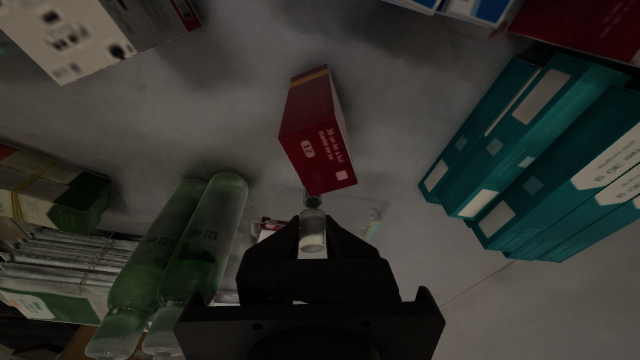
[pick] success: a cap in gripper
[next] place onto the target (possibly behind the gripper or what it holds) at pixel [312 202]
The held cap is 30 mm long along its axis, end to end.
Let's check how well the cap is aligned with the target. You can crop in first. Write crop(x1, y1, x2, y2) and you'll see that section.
crop(250, 170, 360, 280)
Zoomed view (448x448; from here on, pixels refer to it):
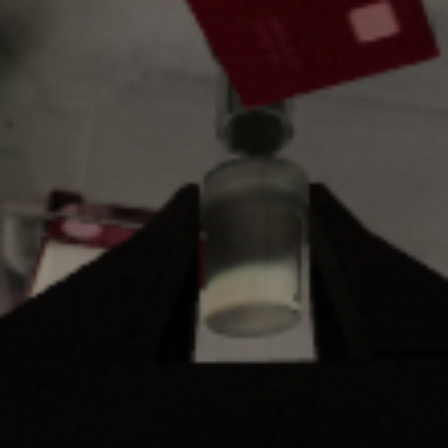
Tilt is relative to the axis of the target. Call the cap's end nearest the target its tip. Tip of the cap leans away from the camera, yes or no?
No
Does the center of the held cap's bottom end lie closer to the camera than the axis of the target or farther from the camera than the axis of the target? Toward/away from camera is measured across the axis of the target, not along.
Closer
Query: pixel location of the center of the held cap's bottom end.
(255, 180)
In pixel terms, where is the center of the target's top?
(255, 133)
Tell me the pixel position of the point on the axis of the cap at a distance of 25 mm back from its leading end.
(253, 298)
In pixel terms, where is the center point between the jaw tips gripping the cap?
(254, 209)
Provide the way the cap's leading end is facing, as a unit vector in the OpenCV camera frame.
[-0.01, -0.79, 0.61]
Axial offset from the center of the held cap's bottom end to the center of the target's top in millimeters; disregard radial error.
15.5 mm
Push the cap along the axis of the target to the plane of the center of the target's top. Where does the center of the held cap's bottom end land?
(255, 124)
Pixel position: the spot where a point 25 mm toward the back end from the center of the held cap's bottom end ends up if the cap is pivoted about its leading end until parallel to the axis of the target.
(255, 285)
